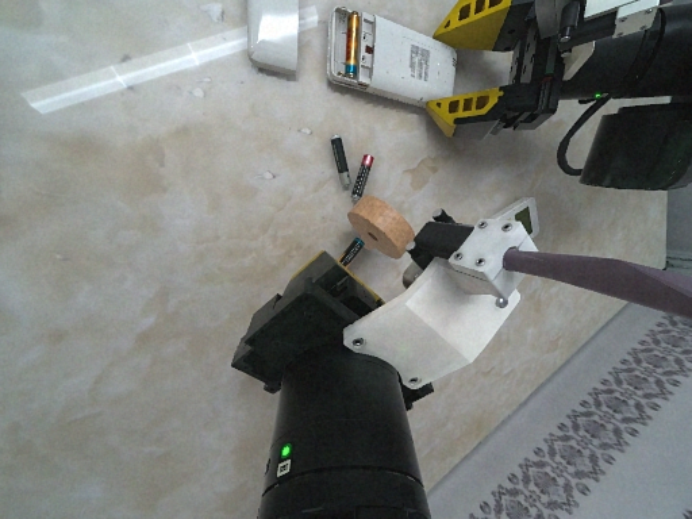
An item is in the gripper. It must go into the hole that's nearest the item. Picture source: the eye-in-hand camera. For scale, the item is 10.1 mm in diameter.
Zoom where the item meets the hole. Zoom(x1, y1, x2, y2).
zoom(290, 200, 430, 340)
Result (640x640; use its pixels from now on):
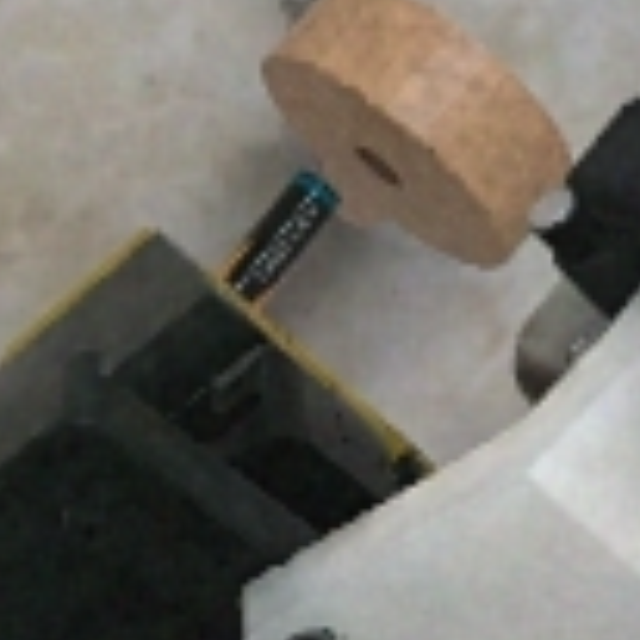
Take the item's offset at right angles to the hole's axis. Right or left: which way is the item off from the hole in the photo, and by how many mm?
Left, 5.7 mm
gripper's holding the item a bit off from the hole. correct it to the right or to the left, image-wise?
to the right
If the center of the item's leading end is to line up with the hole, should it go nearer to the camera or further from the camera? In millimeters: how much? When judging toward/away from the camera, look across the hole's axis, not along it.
Can't tell exactly from this view: probably between 24.0 mm nearer and 6.0 mm nearer. I'd look again from closer, or from another side.
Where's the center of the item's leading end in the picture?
(322, 183)
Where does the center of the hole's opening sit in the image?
(379, 167)
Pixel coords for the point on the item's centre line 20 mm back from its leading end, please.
(255, 269)
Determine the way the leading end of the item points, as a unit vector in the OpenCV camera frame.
[0.61, -0.79, 0.13]
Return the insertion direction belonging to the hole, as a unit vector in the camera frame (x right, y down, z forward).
[0.65, -0.75, 0.12]
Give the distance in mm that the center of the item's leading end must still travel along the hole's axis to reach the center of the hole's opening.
7.1 mm
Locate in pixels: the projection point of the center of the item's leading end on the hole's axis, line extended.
(353, 196)
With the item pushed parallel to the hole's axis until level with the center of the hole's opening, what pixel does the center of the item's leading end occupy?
(347, 154)
